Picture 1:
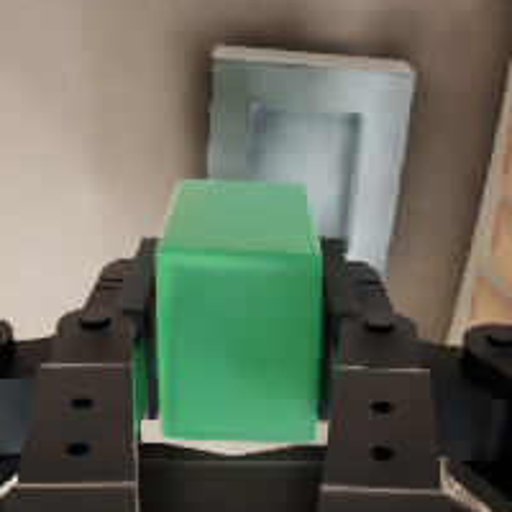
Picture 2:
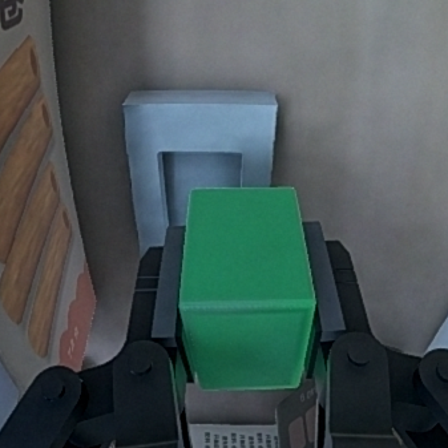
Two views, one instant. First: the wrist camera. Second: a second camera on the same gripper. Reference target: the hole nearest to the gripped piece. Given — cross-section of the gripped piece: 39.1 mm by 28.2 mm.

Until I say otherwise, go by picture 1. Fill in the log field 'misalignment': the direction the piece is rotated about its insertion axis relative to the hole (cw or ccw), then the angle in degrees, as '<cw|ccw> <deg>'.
ccw 2.9
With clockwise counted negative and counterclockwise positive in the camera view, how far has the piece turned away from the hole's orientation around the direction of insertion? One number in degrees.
+2.9°
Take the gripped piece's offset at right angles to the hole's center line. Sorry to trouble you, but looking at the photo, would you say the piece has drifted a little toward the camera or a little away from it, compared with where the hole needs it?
away
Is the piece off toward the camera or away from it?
away
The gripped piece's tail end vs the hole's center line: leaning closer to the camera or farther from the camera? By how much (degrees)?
5.5° closer
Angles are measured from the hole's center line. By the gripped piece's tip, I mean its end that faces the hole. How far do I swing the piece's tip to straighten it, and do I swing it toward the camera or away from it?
5.5°, toward the camera
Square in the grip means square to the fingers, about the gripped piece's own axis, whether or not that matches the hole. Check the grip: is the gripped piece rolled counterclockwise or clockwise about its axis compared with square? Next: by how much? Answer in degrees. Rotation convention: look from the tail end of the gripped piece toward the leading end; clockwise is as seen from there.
0.9° clockwise
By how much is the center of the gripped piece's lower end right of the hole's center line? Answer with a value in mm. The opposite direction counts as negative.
-15.0
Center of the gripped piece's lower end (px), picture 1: (242, 263)
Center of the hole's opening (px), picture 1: (302, 182)
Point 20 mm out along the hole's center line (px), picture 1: (306, 216)
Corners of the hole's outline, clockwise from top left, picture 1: (250, 102), (368, 112), (348, 255), (239, 248)
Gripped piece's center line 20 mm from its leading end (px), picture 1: (240, 304)
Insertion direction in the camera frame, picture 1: [-0.01, -0.30, 0.95]
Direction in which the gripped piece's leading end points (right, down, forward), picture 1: [-0.02, -0.21, 0.98]
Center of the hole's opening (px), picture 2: (200, 201)
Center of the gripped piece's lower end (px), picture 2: (243, 238)
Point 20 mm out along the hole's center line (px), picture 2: (197, 234)
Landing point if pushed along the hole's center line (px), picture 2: (240, 184)
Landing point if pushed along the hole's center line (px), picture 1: (244, 204)
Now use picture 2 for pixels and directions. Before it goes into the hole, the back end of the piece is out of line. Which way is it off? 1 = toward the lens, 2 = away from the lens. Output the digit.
2
